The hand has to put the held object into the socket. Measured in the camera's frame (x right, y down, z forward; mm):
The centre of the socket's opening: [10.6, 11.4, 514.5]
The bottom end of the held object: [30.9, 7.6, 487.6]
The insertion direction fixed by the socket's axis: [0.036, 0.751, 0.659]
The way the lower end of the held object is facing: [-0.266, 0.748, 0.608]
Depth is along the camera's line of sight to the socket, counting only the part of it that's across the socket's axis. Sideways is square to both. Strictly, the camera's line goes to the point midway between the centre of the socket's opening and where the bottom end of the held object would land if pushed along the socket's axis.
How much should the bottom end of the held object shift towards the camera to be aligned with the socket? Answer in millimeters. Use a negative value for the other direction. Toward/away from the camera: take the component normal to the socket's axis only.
-17
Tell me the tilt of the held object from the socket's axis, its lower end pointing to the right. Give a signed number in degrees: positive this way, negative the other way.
-17
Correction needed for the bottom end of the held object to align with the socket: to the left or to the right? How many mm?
Left, 21 mm
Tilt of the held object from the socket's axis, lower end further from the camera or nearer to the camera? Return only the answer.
Nearer
